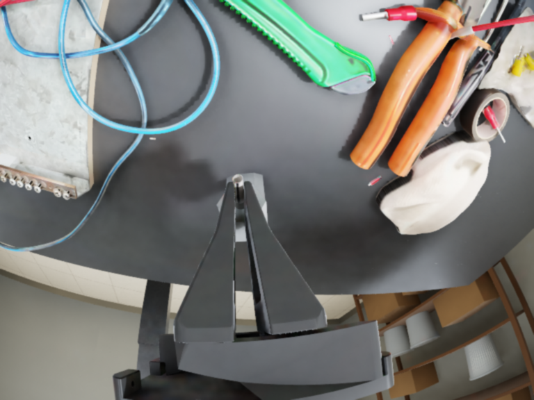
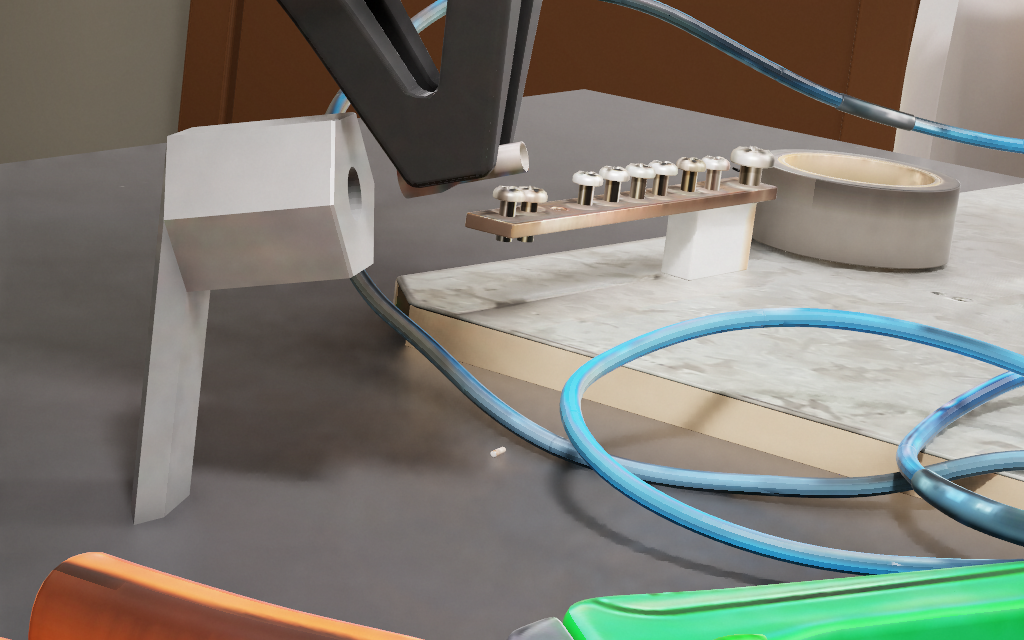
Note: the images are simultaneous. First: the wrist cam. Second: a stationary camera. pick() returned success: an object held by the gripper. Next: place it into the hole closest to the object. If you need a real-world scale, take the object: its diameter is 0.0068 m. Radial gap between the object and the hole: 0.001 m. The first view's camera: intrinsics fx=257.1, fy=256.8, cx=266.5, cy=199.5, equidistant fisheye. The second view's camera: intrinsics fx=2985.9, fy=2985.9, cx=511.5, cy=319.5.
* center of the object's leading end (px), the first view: (239, 197)
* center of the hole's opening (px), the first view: (241, 202)
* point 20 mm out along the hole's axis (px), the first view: (236, 183)
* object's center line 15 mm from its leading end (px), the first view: (238, 184)
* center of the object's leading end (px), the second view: (404, 177)
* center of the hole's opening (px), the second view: (354, 193)
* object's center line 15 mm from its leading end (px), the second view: (490, 162)
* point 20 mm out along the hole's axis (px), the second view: (473, 183)
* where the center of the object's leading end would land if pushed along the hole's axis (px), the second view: (353, 182)
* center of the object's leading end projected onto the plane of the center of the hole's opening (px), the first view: (241, 205)
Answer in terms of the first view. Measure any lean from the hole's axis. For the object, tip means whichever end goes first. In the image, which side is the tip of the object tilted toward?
Left
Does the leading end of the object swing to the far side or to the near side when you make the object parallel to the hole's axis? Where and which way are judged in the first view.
near side
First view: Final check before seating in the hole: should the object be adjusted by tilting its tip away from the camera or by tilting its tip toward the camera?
It should be adjusted by tilting its tip 6° toward the camera.
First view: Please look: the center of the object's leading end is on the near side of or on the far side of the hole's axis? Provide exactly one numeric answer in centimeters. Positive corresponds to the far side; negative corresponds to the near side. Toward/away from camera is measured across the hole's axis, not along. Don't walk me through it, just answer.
-0.19
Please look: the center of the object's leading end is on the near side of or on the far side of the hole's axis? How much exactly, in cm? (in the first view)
0.19 cm to the near side
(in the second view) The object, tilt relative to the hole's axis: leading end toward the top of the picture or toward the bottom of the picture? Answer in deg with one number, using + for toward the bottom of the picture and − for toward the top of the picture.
5
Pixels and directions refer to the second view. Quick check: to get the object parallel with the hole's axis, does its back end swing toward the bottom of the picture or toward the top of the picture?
down
